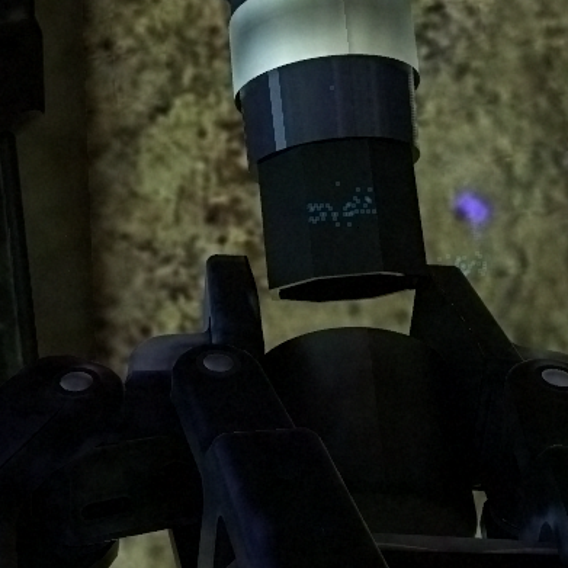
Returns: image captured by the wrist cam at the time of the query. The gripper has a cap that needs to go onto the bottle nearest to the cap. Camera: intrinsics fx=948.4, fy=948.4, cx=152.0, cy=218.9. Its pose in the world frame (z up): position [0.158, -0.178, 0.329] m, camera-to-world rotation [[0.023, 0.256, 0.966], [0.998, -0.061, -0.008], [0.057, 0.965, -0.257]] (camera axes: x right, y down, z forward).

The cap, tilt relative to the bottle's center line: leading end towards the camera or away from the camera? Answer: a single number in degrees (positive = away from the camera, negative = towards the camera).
+29
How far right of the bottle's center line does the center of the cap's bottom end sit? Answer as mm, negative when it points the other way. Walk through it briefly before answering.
Leading end at (346, 385), bottle at (346, 288)
Gap along the axis ≈ 15.6 mm
Pushed straight on, it lands at (336, 290)
Its miss has a component of 10.5 px left
Scale that way ≈ 6.21 px/mm
Offset = 10.5 / 6.21 = 1.7 mm
Answer: -1.7
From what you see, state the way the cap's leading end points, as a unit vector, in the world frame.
[0.47, 0.09, -0.88]
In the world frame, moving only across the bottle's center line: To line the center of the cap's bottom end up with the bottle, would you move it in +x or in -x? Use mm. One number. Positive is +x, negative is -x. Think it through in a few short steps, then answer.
Move right ≈ 1.7 mm, along [-0.19, 0.98, 0.00]
Move away from the camera ≈ -0.4 mm, along [0.98, 0.19, 0.00]
x: 1.7 × -0.19 + -0.4 × 0.98 = -0.7 mm
Answer: -0.7
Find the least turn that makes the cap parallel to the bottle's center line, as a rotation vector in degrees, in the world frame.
[-5, 28, 0]
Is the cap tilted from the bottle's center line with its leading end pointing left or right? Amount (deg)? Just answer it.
0°
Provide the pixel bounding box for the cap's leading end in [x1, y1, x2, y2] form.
[246, 325, 450, 437]
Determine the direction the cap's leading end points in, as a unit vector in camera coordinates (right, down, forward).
[0.05, -0.73, 0.68]
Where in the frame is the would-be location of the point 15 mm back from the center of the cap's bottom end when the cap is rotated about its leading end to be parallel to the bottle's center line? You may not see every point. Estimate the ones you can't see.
(357, 482)
